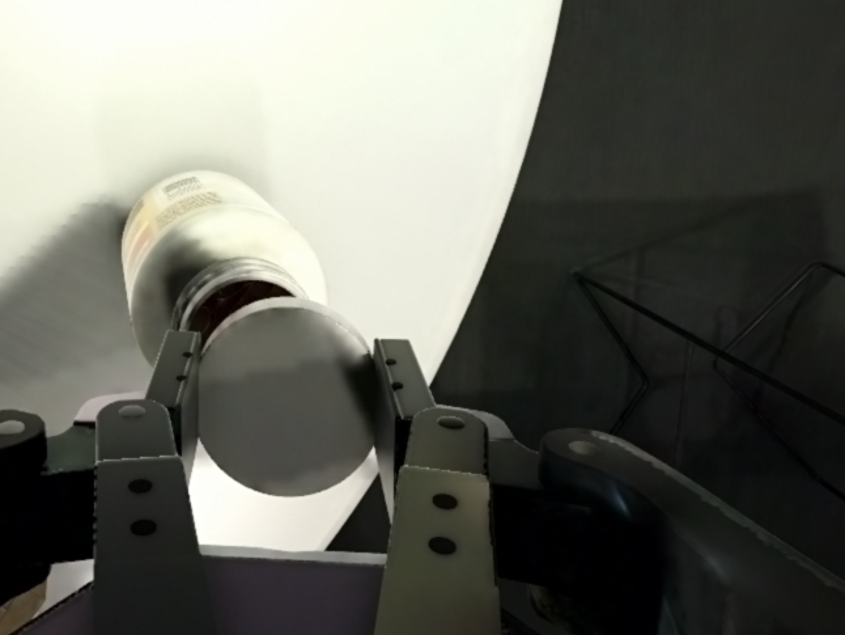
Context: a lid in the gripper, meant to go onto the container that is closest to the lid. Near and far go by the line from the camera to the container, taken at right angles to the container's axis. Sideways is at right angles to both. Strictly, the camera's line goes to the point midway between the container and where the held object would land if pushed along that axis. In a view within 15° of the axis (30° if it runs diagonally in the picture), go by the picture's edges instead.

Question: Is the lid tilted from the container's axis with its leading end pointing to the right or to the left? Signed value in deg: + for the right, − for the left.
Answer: 7

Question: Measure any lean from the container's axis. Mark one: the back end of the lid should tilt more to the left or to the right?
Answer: right
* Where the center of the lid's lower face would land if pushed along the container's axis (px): [258, 339]

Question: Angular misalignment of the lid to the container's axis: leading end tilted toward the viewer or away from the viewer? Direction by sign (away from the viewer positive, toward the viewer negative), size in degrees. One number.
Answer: 15

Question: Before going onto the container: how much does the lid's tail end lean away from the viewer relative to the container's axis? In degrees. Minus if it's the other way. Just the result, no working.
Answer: -15
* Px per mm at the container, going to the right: 4.0

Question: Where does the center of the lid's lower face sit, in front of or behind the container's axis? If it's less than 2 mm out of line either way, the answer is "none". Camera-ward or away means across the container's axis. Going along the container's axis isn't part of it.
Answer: none

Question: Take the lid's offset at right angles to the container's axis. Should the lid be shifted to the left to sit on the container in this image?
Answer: Yes

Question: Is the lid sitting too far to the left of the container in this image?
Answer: No
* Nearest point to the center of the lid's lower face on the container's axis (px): [276, 388]
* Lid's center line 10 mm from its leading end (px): [286, 401]
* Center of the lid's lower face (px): [286, 388]
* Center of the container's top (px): [250, 340]
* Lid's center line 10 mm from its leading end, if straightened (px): [297, 408]
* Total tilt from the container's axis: 16°
